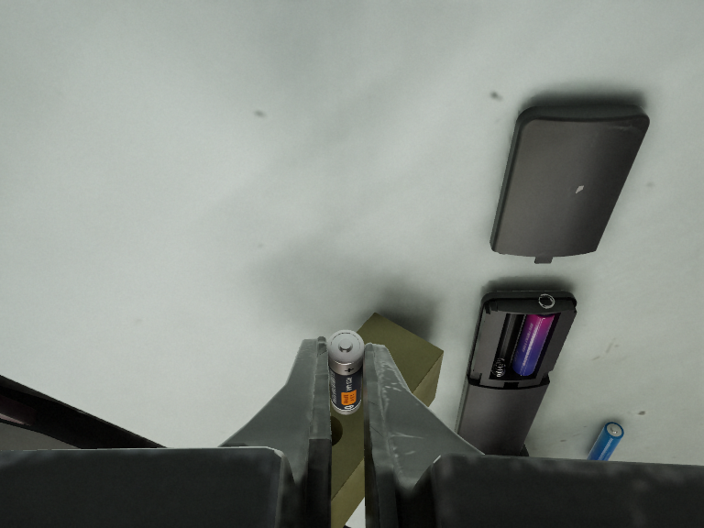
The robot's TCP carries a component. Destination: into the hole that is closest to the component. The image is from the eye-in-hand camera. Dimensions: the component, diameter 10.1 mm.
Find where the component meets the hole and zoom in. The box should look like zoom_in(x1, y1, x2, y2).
zoom_in(250, 310, 450, 510)
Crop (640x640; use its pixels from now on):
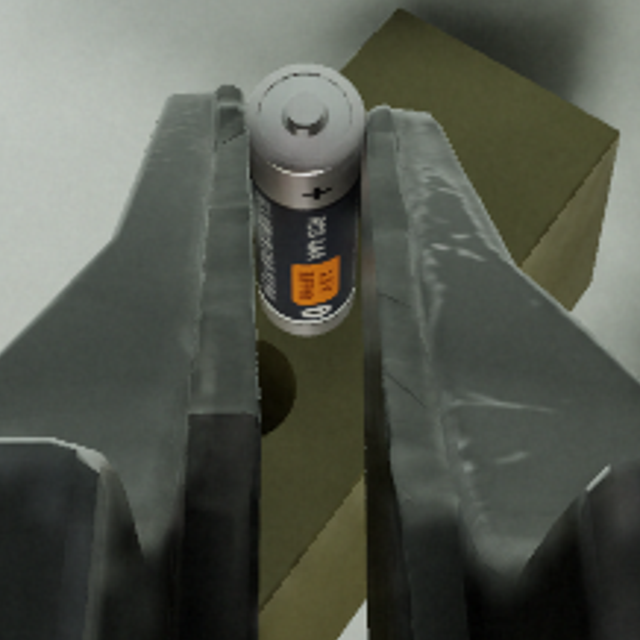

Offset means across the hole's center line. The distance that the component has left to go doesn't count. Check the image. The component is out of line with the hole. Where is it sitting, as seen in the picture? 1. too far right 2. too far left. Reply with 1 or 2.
1

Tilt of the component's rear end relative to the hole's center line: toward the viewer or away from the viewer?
toward

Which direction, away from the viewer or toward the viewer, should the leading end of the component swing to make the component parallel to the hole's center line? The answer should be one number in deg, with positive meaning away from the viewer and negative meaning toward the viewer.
-11
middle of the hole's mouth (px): (240, 388)
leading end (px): (306, 290)
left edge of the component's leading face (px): (258, 294)
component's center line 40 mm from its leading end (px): (305, 128)
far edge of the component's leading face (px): (303, 243)
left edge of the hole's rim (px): (184, 392)
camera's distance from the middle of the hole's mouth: 19.7 cm
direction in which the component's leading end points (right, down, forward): [-0.01, 0.56, 0.83]
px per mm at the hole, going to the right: 8.9
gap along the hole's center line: 20.9 mm
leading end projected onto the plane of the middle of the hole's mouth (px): (310, 385)
